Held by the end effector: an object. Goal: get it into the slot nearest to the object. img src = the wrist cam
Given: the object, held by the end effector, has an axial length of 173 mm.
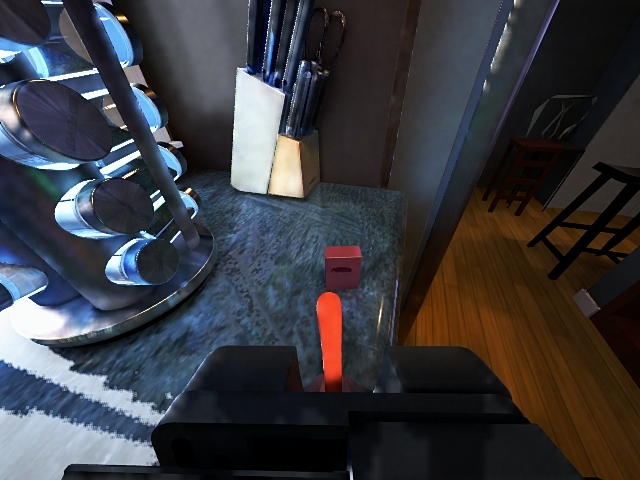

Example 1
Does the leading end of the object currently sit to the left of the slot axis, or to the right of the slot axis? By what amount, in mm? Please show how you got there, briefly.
Leading end at (328, 293), slot at (341, 269)
Gap along the axis ≈ 33.6 mm
Pushed straight in, it lands at (327, 268)
Its miss has a component of 14.0 px to the left
Scale that way ≈ 0.92 px/mm
Offset = 14.0 / 0.92 = 15.2 mm
Final answer: left, 15.2 mm

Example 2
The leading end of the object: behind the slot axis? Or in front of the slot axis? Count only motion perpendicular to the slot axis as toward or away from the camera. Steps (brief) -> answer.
Leading end at (328, 293), slot at (341, 269)
Gap along the axis ≈ 33.6 mm
Pushed straight in, it lands at (327, 268)
Its miss has a component of 2.8 px toward the viewer
Scale that way ≈ 0.64 px/mm
Offset = 2.8 / 0.64 = 4.4 mm
Final answer: in front

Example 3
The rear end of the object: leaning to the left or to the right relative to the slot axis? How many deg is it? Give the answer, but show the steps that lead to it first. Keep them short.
Leading end at (328, 293)
50 mm back along its center line: (332, 346)
If it were straight, that would be at (331, 346)
The difference has a component of 0.4 px to the right
At about 1.3 px/mm, that's 0.4 / 1.3 = 0.3 mm
Its rear end leans asin(0.3 / 50) = 0° that way
Final answer: 0°

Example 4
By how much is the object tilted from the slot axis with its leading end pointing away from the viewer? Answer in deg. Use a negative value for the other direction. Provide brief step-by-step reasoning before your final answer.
Leading end at (328, 293)
50 mm back along its center line: (332, 346)
If it were straight, that would be at (331, 346)
The difference has a component of 0.3 px away from the viewer
At about 0.62 px/mm, that's 0.3 / 0.62 = 0.5 mm
Its rear end leans asin(0.5 / 50) = 1° that way, so its leading end points toward the viewer
Final answer: -1
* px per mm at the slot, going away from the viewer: 0.6
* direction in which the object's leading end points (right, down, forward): [-0.02, -0.62, 0.79]
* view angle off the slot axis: 46°
